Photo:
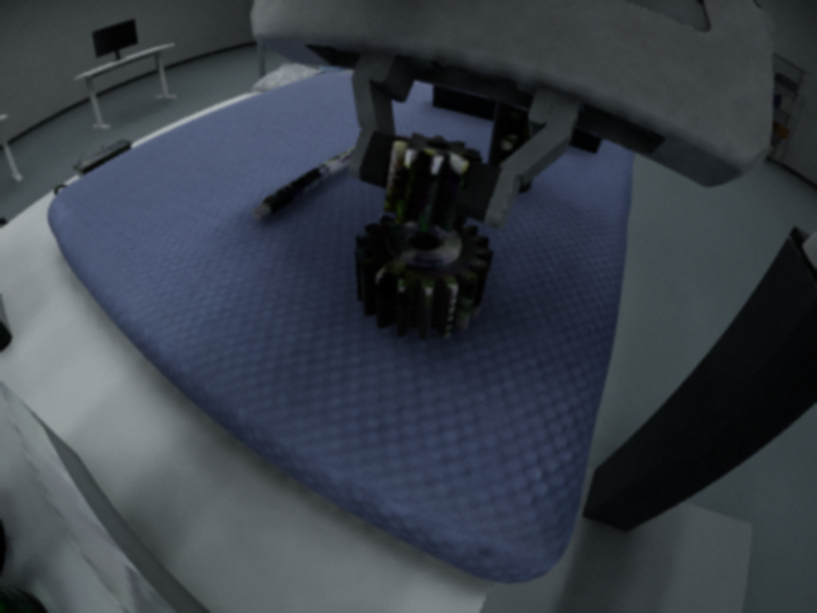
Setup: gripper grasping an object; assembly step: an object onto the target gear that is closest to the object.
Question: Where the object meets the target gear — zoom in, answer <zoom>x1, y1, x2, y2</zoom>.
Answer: <zoom>340, 100, 540, 300</zoom>
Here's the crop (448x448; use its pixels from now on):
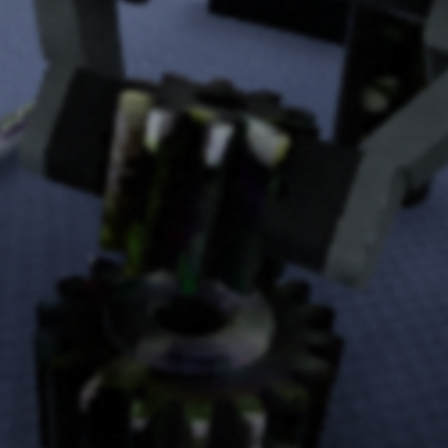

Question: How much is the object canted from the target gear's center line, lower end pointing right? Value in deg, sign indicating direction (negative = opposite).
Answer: -6

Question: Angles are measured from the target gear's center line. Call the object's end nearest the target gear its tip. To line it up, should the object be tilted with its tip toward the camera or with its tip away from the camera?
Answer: Tilt it 6° with its tip away from the camera.

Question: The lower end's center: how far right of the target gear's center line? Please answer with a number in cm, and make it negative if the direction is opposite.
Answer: -0.05

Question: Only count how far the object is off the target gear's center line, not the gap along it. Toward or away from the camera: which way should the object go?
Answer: Toward the camera

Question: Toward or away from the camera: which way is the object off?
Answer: Away from the camera
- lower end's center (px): (192, 251)
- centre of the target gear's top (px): (190, 310)
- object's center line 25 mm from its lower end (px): (222, 101)
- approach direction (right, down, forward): [-0.04, 0.70, 0.71]
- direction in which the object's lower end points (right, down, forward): [-0.15, 0.76, 0.63]
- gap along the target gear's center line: 0.87 cm
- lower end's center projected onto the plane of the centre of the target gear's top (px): (188, 296)
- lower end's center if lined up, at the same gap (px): (194, 264)
